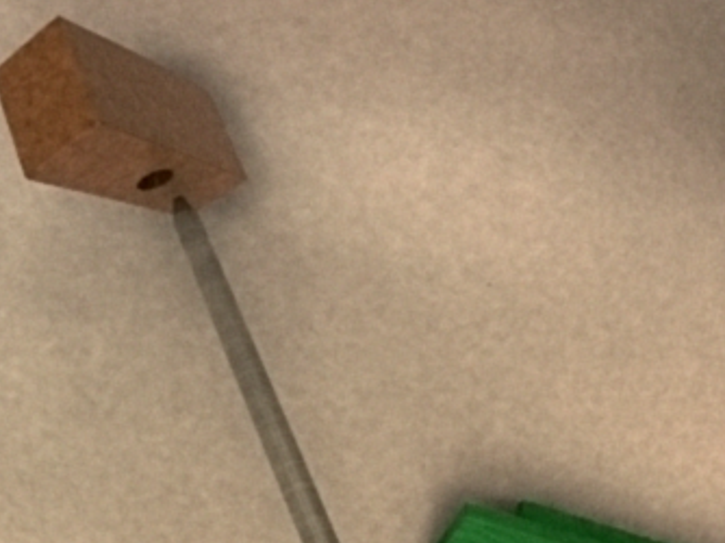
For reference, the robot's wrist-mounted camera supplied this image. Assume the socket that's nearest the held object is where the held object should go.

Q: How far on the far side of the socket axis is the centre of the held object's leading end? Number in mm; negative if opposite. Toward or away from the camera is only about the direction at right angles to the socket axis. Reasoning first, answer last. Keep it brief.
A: Leading end at (178, 199), socket at (155, 179)
Gap along the axis ≈ 2.3 mm
Pushed straight in, it lands at (174, 191)
Its miss has a component of 17.7 px to the far side
Scale that way ≈ 1.88 px/mm
Offset = 17.7 / 1.88 = 9.4 mm
Answer: 9.4
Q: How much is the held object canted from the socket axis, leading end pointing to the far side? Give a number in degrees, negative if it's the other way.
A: 21
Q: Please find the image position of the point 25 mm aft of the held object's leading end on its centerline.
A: (210, 278)
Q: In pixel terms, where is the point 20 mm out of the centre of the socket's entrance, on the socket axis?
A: (187, 259)
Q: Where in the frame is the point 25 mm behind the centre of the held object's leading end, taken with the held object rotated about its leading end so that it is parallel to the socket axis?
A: (217, 296)
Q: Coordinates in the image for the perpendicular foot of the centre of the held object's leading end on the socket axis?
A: (158, 188)
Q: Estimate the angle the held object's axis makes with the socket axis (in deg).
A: 21
